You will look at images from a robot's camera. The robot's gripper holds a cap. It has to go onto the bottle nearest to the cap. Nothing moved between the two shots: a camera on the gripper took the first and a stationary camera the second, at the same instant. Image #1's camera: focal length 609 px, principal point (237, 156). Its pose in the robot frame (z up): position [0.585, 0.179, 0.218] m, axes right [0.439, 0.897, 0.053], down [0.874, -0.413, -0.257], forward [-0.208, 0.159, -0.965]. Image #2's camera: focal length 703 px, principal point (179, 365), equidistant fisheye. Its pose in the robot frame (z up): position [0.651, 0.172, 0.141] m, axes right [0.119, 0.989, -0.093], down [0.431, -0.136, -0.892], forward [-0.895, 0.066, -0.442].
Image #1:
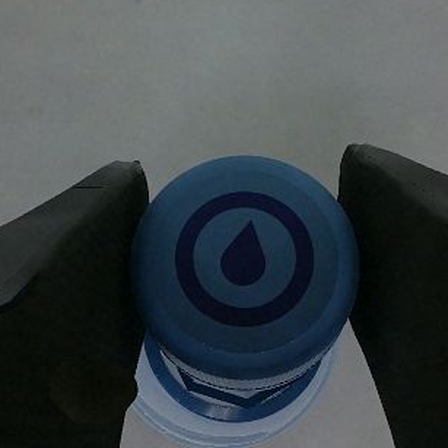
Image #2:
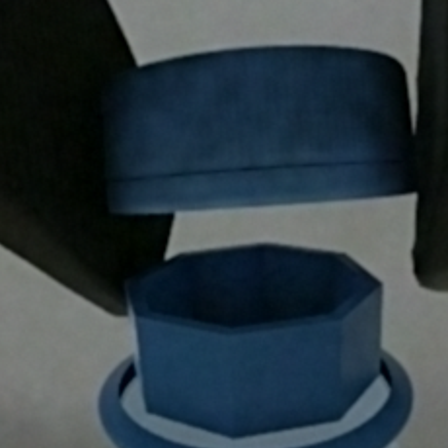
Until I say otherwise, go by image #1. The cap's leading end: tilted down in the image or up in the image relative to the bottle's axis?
Down
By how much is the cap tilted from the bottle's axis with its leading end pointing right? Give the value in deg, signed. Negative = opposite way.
3
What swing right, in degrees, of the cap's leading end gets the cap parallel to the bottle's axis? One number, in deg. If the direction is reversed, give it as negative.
-3
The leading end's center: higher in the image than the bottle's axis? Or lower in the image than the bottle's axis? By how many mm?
Higher, 6.1 mm
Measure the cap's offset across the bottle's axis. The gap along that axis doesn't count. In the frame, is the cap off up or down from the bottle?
up
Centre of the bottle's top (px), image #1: (239, 322)
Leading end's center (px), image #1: (244, 280)
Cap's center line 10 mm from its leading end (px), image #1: (244, 262)
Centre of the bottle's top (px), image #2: (249, 279)
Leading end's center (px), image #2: (263, 199)
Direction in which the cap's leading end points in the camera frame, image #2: [0.09, 0.96, 0.26]
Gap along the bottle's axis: 6.5 mm
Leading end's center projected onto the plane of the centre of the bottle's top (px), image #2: (267, 259)
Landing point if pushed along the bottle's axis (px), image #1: (241, 283)
